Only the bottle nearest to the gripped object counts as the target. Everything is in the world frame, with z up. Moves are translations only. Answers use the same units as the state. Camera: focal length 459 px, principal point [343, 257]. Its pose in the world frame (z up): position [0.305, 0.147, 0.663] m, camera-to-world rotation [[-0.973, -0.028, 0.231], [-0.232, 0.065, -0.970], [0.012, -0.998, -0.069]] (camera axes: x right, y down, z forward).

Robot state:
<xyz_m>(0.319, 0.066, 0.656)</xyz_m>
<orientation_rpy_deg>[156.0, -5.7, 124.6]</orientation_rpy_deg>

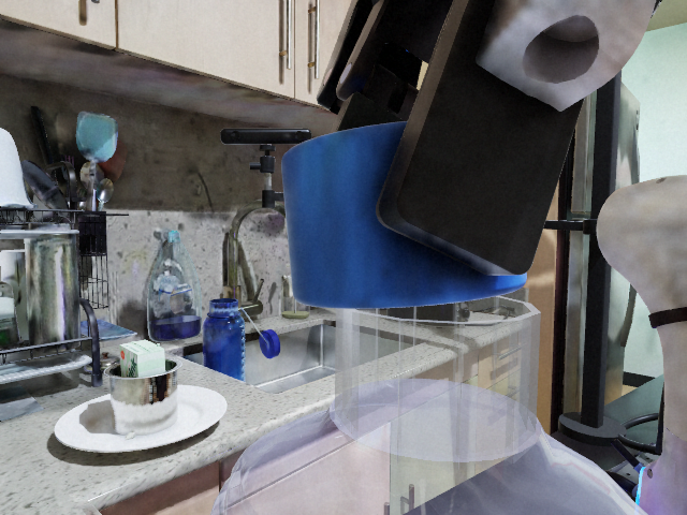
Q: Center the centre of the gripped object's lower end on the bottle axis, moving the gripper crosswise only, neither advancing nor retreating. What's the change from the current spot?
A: (-0.005, -0.001, 0.000)
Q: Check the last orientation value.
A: [156.0, -5.7, 124.6]
